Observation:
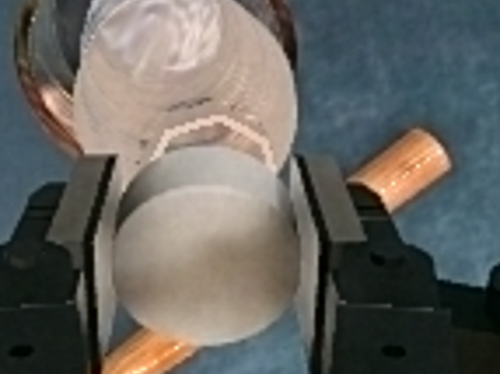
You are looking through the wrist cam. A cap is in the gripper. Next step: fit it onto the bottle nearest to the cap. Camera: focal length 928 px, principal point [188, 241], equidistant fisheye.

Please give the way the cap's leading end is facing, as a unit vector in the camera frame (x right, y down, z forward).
[0.01, -0.53, 0.85]
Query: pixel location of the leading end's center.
[205, 226]
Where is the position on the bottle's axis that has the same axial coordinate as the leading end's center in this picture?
[217, 200]
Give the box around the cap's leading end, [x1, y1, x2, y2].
[116, 146, 295, 299]
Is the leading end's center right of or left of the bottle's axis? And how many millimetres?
3 mm left
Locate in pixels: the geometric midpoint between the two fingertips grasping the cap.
[205, 222]
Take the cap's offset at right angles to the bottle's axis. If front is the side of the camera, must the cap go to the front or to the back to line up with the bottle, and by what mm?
To the front, 4 mm.
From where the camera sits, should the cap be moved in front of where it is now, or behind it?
in front
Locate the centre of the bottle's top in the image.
[211, 182]
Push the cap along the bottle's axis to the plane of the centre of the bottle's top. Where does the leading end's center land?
[200, 207]
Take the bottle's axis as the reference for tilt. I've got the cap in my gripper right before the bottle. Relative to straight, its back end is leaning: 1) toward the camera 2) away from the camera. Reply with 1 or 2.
2
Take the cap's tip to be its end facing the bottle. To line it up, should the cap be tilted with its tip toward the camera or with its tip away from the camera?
Tilt it 9° with its tip away from the camera.
